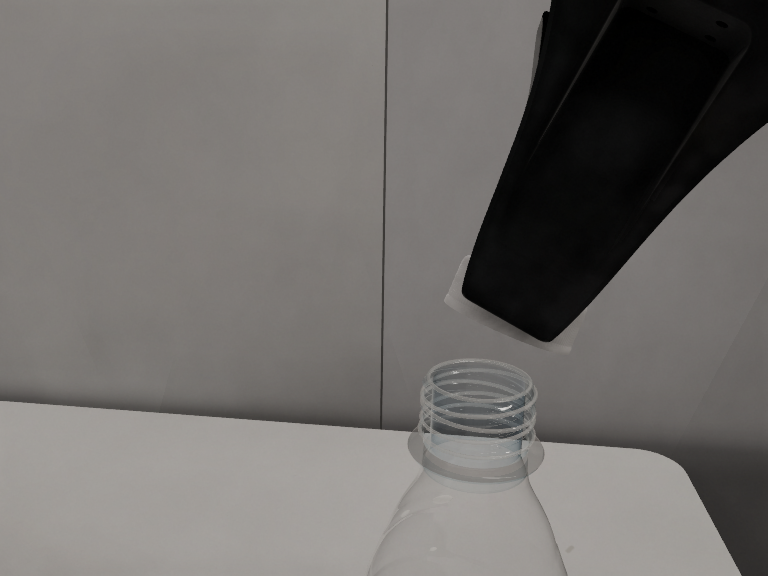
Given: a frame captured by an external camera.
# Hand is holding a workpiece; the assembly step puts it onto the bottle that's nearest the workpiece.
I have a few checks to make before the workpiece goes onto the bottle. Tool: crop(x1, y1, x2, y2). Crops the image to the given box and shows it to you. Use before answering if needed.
crop(360, 220, 620, 480)
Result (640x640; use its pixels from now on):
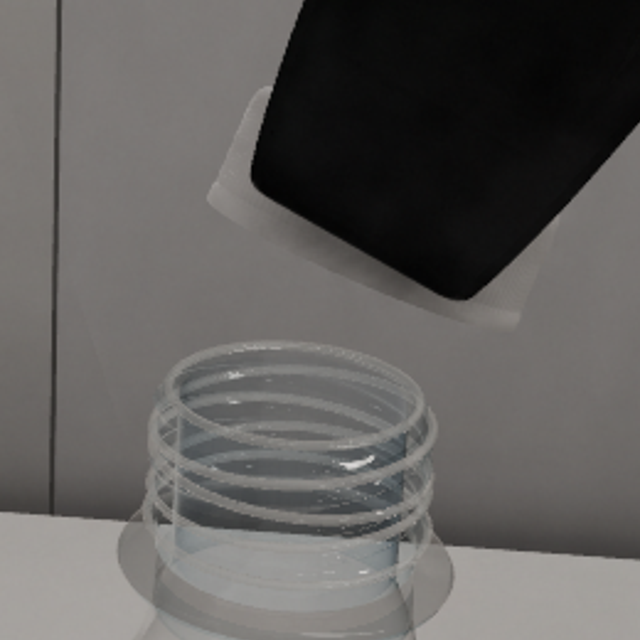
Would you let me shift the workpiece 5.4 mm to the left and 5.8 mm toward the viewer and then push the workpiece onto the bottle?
Not yet. Tilt the workpiece's top 19° to the left and 12° toward the viewer, pivoting on its lower end. Then make that move, and guide it straight on.
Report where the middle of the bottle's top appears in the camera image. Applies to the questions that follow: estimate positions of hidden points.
(293, 388)
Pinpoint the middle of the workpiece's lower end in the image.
(358, 262)
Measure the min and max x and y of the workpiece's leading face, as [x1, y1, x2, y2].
[206, 196, 514, 333]
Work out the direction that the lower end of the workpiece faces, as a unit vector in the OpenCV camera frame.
[-0.38, 0.92, 0.12]
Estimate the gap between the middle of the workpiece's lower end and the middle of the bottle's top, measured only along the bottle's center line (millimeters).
11.1
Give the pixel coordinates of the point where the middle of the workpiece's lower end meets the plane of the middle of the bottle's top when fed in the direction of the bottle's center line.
(351, 369)
